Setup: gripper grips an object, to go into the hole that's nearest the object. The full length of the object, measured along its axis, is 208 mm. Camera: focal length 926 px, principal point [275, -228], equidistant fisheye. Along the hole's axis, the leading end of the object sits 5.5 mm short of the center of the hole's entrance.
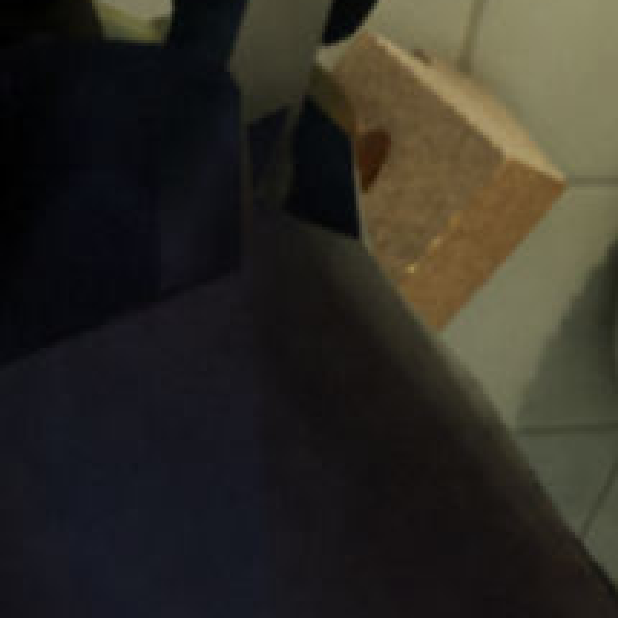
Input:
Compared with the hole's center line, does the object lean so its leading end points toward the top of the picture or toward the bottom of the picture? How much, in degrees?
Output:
3 degrees down

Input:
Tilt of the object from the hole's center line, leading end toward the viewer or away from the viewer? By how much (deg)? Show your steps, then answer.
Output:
If it were straight, the object would be seen about 35° from end-on
It's seen about 55° from end-on
Its back end leans 55 - 35 = 20° away from the viewer, so its leading end points toward the viewer
Answer: 20 degrees toward

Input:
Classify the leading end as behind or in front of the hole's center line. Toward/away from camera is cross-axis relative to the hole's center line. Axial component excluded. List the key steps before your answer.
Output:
Leading end at [349, 152], hole at [338, 183]
Gap along the axis ≈ 5.5 mm
Pushed straight in, it lands at [362, 157]
Its miss has a component of 12.5 px toward the viewer
Scale that way ≈ 3.56 px/mm
Offset = 12.5 / 3.56 = 3.5 mm
Answer: in front

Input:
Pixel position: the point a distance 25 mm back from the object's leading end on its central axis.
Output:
[262, 110]

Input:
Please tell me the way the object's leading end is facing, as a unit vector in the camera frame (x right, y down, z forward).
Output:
[0.78, 0.54, 0.32]

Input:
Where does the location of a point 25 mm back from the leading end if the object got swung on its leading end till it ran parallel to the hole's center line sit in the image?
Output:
[284, 125]
